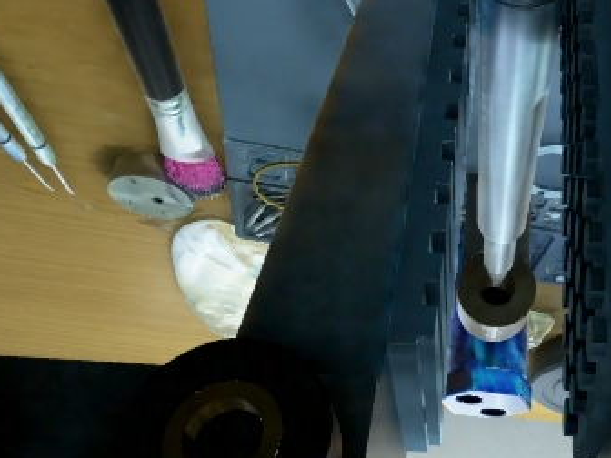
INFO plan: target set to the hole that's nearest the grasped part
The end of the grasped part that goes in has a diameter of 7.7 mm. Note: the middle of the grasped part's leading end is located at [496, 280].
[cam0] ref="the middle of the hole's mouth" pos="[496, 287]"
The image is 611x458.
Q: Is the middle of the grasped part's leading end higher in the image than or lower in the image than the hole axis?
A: higher
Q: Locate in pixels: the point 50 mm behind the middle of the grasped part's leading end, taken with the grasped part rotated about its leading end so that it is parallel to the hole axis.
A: [505, 231]
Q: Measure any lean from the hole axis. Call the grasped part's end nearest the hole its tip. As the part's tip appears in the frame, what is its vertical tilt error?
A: Tip tilted down
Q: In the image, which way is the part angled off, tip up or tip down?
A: Tip down
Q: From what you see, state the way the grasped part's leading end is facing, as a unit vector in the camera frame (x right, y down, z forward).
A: [-0.03, 0.40, 0.91]
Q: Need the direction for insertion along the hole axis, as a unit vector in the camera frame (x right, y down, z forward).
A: [-0.04, 0.33, 0.94]
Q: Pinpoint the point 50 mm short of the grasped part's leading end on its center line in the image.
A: [502, 215]
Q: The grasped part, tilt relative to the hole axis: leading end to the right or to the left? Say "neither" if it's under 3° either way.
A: neither
